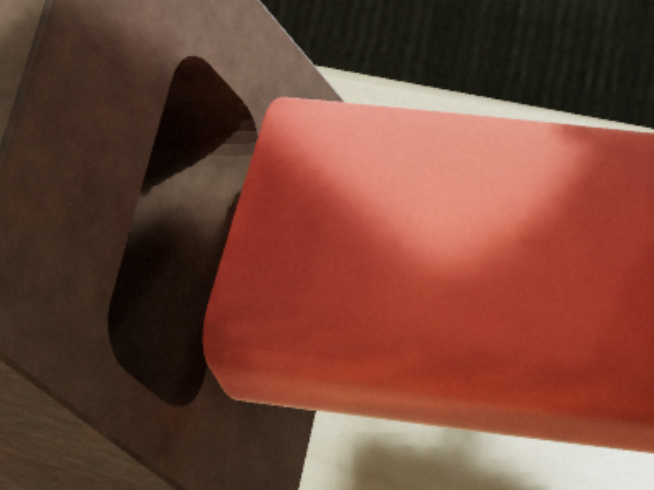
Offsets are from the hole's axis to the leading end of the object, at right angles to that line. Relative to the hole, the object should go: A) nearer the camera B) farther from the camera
A

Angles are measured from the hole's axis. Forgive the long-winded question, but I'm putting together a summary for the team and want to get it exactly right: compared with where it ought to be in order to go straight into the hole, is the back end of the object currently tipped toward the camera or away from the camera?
Away

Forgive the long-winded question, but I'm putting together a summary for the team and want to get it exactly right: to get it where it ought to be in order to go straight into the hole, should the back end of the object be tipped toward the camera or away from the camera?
Toward

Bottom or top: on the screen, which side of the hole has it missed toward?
bottom

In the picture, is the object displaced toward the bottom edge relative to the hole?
Yes

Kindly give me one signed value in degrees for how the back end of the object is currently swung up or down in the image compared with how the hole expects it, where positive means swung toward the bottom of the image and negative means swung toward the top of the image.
+6°

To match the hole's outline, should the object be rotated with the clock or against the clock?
against
